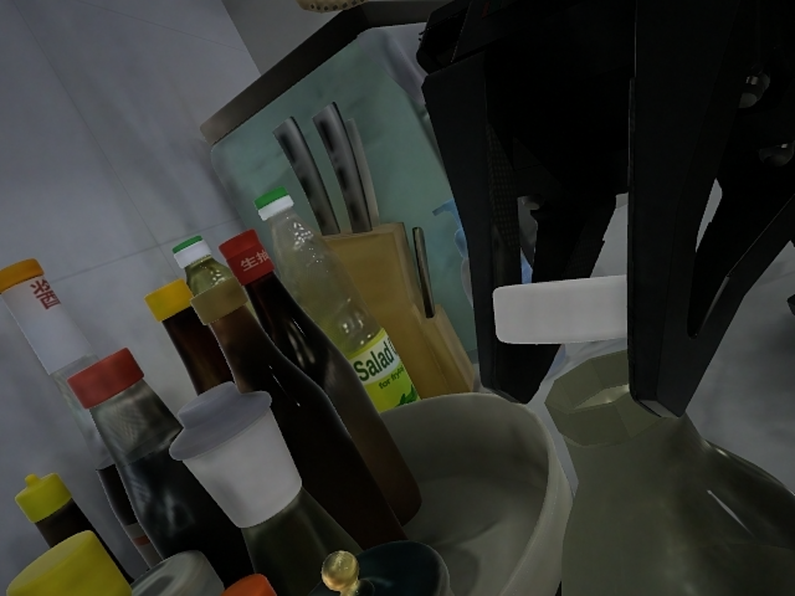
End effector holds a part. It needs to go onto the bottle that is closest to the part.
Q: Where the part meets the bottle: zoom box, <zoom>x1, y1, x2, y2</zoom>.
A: <zoom>460, 230, 700, 470</zoom>
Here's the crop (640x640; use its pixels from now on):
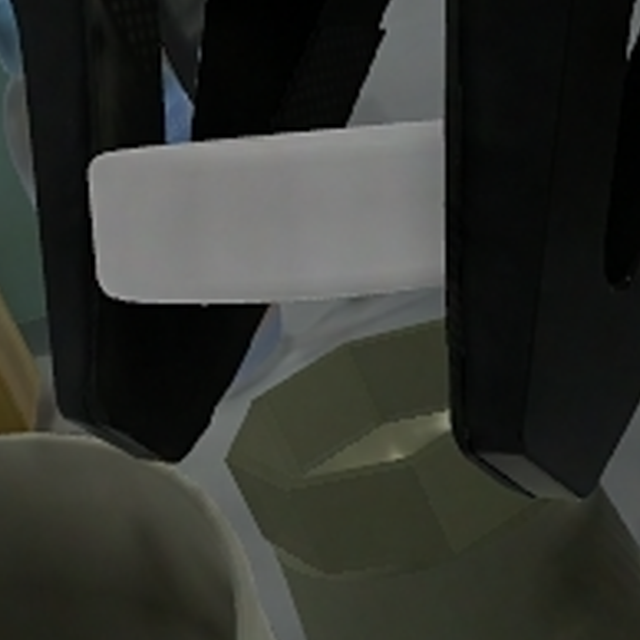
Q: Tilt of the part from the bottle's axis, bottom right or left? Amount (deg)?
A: left, 20°
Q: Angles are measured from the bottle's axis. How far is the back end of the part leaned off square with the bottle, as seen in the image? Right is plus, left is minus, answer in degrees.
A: 20°
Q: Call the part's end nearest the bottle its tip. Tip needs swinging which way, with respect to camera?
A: Away from the camera.
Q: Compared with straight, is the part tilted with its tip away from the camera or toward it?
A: It's tilted with its tip toward the camera.
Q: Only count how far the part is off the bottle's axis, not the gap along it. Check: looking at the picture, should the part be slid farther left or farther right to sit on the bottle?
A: Farther right
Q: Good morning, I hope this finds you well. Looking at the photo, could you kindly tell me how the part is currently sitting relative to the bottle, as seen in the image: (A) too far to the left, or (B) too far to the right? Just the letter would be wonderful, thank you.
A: A
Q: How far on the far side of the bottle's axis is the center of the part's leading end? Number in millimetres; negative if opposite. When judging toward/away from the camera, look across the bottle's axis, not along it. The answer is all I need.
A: -2.2
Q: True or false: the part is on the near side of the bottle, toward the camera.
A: True
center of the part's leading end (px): [299, 282]
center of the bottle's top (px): [375, 398]
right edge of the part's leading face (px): [511, 267]
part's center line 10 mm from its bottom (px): [287, 156]
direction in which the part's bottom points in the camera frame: [0.10, 1.00, 0.02]
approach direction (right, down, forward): [0.46, 0.87, 0.17]
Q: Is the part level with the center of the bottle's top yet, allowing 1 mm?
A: no
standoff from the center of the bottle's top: 12.4 mm
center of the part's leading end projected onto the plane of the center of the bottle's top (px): [362, 415]
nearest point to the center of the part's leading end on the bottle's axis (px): [312, 266]
